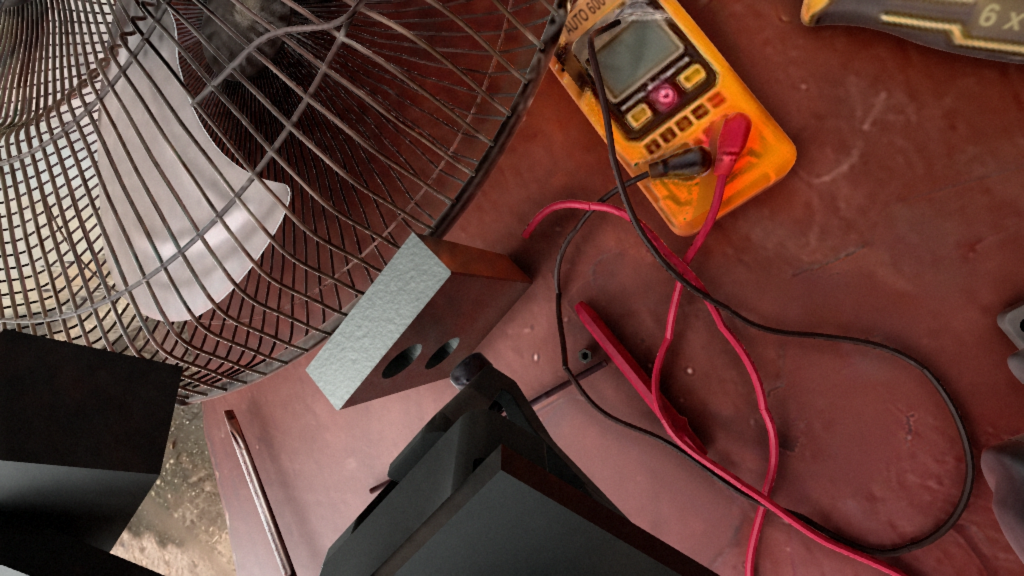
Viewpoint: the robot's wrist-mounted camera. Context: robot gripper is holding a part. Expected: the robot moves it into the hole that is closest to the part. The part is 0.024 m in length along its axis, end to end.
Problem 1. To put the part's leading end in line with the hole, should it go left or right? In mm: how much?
Left, 3.4 mm
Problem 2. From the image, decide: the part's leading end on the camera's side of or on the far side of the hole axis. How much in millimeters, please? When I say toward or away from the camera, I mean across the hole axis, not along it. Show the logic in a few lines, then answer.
Leading end at (463, 364), hole at (442, 353)
Gap along the axis ≈ 11.8 mm
Pushed straight in, it lands at (444, 343)
Its miss has a component of 6.4 px towards the camera
Scale that way ≈ 0.7 px/mm
Offset = 6.4 / 0.7 = 9.1 mm
So: Camera's side, 9.1 mm
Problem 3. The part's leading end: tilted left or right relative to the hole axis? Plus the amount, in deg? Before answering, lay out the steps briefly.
Leading end at (463, 364)
20 mm back along its center line: (496, 401)
If it were straight, that would be at (496, 401)
The difference has a component of 0.0 px left
At about 2.61 px/mm, that's 0.0 / 2.61 = 0.0 mm
Its rear end leans asin(0.0 / 20) = 0° that way
So: 0°
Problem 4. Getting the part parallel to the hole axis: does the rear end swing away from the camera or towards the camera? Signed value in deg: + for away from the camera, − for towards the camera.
0
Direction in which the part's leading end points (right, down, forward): [-0.68, -0.68, 0.28]
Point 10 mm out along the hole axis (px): (457, 370)
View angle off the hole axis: 74°
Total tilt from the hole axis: 0°
